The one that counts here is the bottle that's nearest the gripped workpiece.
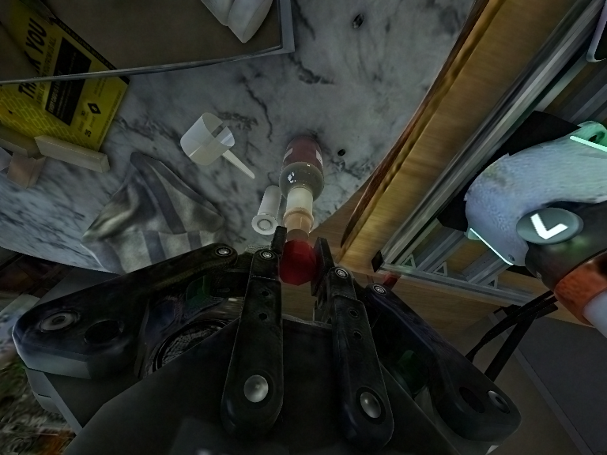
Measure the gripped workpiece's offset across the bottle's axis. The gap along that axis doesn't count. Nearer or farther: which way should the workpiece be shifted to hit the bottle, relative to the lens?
Farther
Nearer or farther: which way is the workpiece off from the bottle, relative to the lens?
Nearer
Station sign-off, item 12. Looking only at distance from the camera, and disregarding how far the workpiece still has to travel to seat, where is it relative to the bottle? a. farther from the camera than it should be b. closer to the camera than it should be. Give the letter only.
b
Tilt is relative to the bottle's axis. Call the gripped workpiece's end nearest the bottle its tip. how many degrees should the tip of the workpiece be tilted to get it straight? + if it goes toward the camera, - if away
+14°
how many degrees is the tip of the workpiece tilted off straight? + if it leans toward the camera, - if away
-14°
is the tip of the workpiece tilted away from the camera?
yes
